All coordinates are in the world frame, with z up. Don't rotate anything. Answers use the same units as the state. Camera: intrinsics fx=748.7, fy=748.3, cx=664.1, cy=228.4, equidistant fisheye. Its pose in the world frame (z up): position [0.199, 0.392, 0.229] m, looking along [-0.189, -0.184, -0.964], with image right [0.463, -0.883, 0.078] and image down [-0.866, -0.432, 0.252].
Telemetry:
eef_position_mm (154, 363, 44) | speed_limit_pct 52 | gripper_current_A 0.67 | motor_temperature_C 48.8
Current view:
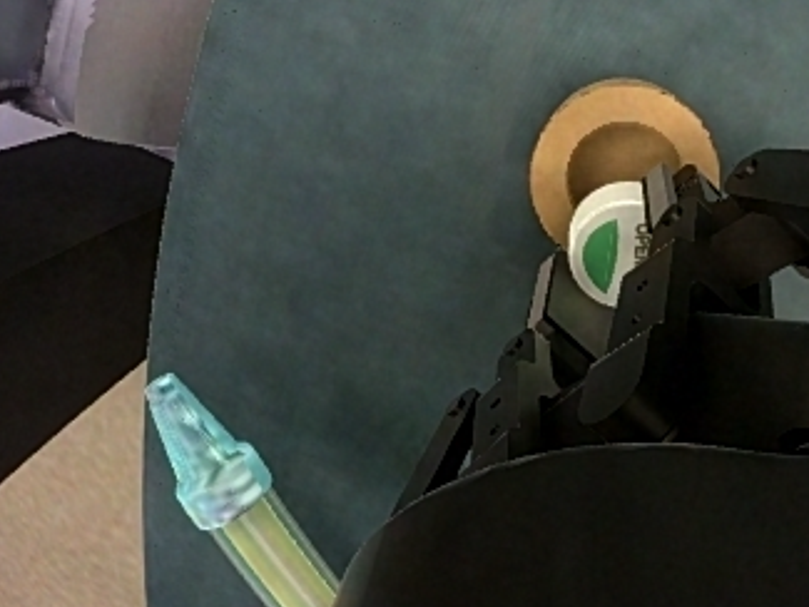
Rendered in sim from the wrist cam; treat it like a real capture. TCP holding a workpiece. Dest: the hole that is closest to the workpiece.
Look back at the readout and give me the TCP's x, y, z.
(154, 363, 44)
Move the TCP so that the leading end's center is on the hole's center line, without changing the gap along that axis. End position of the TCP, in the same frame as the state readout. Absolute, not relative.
(167, 370, 44)
